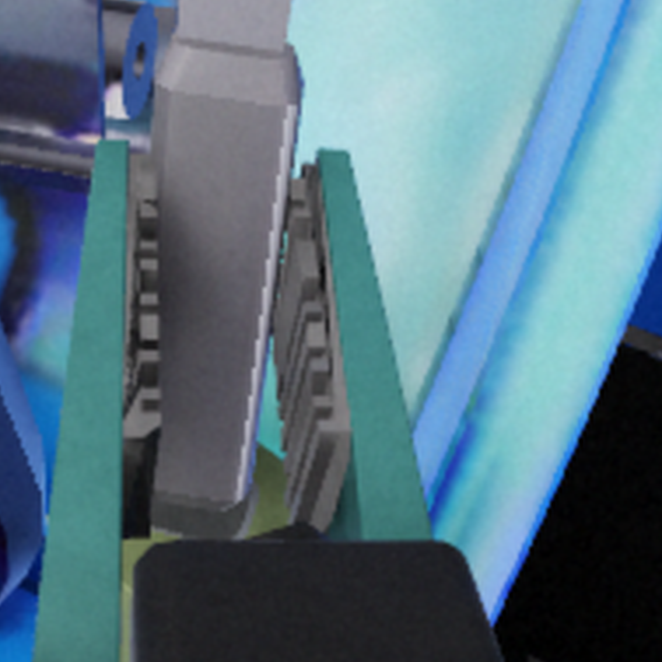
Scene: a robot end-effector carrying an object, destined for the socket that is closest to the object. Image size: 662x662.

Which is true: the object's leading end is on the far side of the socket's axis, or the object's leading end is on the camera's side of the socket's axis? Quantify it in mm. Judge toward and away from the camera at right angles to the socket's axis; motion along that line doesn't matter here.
1 mm to the camera's side

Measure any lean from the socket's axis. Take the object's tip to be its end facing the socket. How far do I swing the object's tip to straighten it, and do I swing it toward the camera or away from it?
3°, away from the camera

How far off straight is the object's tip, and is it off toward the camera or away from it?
3°, toward the camera

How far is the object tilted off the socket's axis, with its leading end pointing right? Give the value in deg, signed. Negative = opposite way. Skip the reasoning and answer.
0

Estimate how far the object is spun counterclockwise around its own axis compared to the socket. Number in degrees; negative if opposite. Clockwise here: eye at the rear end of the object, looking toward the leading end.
5
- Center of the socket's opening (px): (179, 496)
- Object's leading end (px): (191, 488)
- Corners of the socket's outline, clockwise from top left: (128, 447), (257, 479), (234, 547), (99, 512)
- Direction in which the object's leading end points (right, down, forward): [-0.08, 0.84, 0.54]
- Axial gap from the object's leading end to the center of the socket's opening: 3 mm
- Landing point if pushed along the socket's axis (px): (190, 500)
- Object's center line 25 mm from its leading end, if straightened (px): (202, 372)
